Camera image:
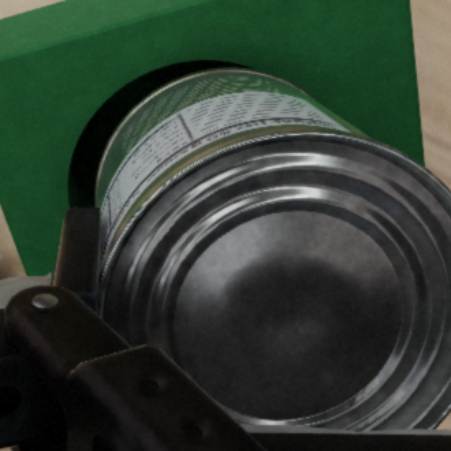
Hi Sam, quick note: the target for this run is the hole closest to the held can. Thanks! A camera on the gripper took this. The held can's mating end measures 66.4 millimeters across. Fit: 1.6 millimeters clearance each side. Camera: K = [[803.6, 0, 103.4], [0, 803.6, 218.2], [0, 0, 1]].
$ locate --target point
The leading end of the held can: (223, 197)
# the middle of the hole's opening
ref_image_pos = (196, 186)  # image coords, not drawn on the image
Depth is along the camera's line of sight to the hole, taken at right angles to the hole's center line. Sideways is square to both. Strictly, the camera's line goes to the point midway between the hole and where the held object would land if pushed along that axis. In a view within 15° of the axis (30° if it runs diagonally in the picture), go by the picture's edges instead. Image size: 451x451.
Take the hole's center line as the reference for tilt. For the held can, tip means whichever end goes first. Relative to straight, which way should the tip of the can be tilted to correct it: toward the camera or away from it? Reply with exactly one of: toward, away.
toward
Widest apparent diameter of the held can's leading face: 261 px
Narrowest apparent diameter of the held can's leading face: 243 px
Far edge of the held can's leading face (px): (267, 305)
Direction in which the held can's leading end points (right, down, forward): [-0.01, -0.32, 0.95]
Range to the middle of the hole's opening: 21.8 cm
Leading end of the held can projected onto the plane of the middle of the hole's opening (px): (216, 179)
